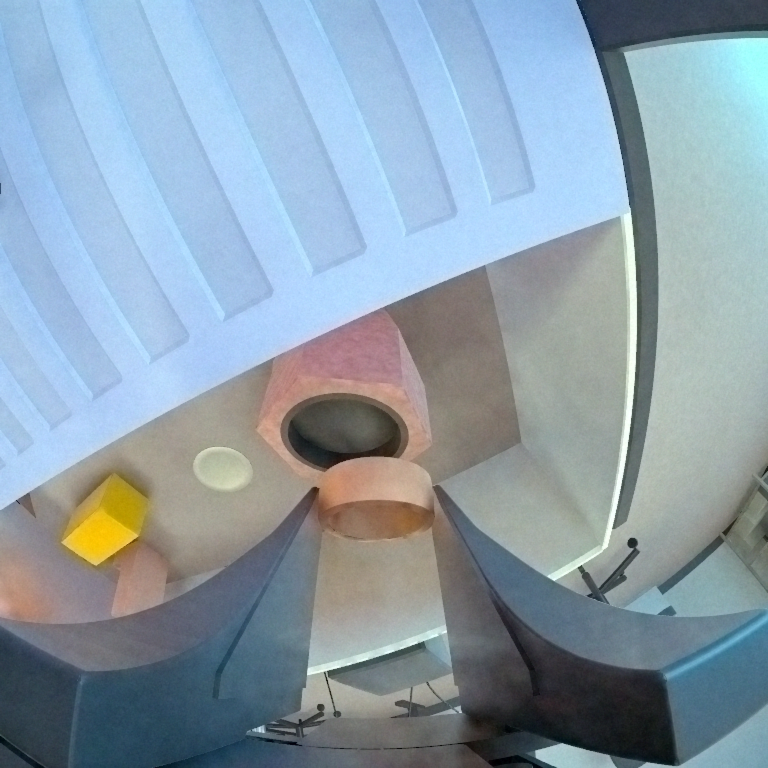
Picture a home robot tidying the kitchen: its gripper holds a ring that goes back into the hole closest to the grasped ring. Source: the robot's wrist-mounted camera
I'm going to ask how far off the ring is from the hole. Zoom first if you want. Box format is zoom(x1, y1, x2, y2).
zoom(250, 340, 520, 610)
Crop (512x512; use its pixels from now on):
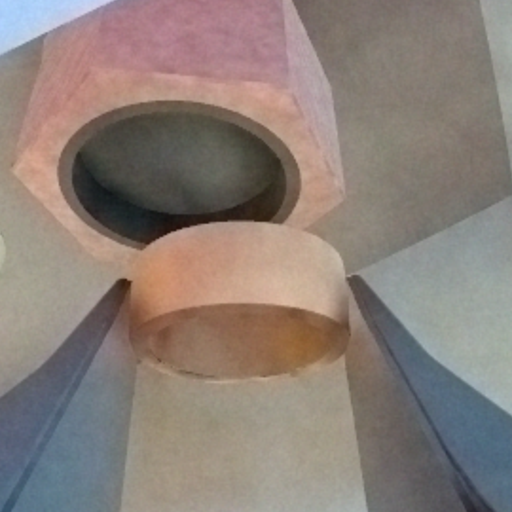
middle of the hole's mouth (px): (178, 188)
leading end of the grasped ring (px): (238, 274)
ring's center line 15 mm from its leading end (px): (239, 345)
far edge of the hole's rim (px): (180, 249)
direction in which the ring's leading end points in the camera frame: [-0.02, -0.73, 0.68]
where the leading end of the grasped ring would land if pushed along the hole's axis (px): (238, 221)
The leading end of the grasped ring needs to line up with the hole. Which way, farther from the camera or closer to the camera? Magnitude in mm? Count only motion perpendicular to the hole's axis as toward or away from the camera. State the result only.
closer, 10.1 mm
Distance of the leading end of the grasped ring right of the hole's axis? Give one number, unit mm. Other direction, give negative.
+12.1
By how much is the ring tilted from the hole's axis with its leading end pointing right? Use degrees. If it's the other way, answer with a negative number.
-1
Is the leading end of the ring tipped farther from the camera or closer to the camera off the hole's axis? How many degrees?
closer, 5°
